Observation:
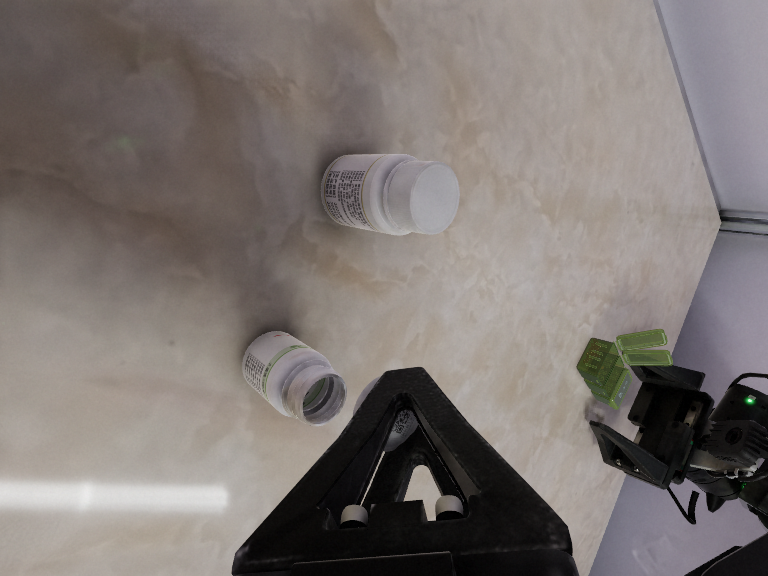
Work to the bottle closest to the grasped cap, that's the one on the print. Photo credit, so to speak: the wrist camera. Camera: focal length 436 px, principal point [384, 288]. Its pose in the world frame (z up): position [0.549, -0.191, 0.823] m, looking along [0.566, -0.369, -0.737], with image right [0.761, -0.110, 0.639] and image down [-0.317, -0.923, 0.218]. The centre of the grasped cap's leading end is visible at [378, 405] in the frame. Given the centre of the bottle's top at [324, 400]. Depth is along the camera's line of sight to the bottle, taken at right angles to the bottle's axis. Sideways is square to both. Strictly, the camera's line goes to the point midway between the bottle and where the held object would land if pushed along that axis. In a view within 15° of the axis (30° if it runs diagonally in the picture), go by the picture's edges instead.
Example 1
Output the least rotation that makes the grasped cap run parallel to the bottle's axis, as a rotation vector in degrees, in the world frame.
[-3, -2, 0]

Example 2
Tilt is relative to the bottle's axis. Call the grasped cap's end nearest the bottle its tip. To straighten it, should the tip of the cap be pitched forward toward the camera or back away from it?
The tip should be pitched back away from the camera.

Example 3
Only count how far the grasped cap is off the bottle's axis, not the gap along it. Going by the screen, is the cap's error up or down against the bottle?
The error is up on the screen.

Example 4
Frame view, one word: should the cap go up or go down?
down

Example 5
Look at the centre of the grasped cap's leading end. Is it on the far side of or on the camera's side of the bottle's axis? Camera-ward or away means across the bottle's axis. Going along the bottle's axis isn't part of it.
far side

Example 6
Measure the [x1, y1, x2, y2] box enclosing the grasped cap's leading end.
[351, 373, 403, 437]

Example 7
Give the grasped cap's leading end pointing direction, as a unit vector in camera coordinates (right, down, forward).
[-0.67, -0.26, 0.70]

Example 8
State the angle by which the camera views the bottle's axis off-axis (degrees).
43 degrees

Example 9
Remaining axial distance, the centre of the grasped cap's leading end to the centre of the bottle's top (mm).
19 mm

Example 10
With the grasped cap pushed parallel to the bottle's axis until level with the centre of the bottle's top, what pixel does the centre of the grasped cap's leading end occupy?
[350, 386]

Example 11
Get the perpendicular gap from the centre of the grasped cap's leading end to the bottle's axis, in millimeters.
13 mm
